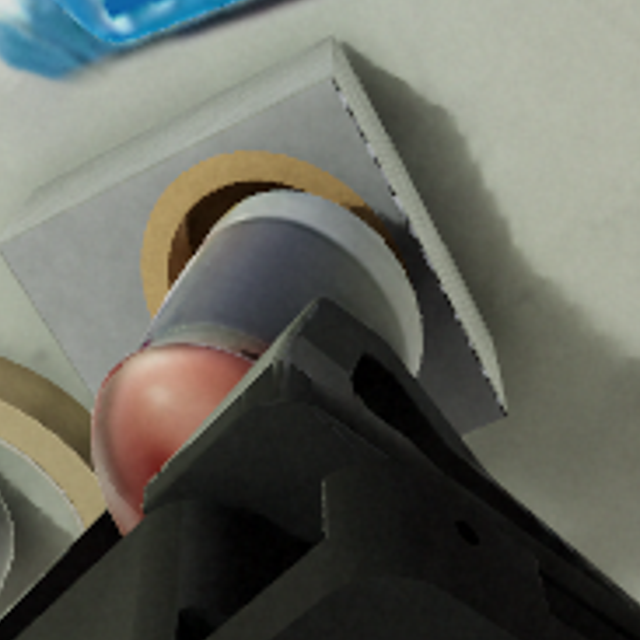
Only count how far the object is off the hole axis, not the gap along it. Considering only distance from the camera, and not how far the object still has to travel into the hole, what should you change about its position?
Move it farther from the camera
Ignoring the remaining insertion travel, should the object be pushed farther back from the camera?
Yes.
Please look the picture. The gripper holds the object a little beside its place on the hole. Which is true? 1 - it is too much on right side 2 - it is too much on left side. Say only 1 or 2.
1
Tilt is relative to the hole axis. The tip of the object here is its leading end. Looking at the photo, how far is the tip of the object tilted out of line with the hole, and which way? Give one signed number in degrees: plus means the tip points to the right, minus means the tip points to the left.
9°
